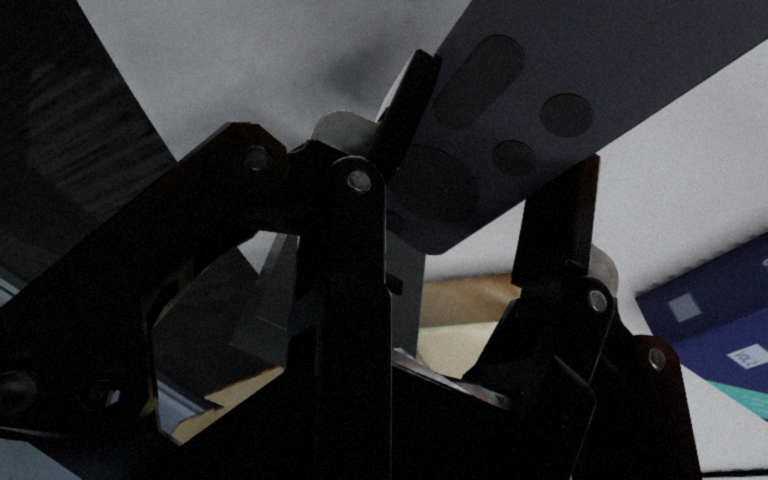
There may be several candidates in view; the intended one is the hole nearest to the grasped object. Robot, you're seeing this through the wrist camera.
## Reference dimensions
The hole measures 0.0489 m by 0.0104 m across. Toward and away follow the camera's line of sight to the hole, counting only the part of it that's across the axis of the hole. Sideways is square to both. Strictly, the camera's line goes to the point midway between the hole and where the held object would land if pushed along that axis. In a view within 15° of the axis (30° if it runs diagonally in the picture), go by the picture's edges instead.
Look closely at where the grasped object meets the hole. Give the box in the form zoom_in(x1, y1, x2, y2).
zoom_in(260, 0, 720, 460)
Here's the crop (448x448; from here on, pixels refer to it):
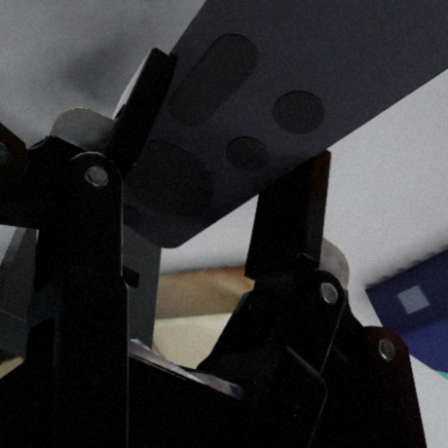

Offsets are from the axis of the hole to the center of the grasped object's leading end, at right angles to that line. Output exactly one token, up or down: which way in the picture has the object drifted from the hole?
up

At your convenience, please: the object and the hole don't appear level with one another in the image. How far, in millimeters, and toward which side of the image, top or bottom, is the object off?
Toward the top, 4 mm

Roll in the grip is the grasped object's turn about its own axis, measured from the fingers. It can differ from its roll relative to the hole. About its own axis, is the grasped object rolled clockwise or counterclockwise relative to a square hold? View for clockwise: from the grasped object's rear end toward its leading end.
clockwise

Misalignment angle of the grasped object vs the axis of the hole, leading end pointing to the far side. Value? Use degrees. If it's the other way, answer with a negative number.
17

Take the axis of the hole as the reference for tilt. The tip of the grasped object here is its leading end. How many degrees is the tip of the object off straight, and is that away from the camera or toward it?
17°, away from the camera

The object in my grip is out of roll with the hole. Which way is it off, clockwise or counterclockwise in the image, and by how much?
Clockwise, by 11°.

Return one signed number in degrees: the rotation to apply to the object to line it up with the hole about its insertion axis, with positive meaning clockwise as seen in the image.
-11

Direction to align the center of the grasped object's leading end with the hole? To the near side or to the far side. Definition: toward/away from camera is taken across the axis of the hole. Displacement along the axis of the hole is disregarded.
far side

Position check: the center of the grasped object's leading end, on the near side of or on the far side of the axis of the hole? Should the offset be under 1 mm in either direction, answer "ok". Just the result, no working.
near side
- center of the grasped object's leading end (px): (125, 216)
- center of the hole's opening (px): (96, 259)
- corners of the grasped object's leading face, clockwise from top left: (92, 182), (165, 236), (158, 250), (83, 196)
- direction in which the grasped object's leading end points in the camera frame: [-0.40, 0.37, 0.84]
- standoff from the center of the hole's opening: 34 mm
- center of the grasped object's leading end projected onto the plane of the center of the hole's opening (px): (84, 257)
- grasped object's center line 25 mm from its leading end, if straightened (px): (162, 179)
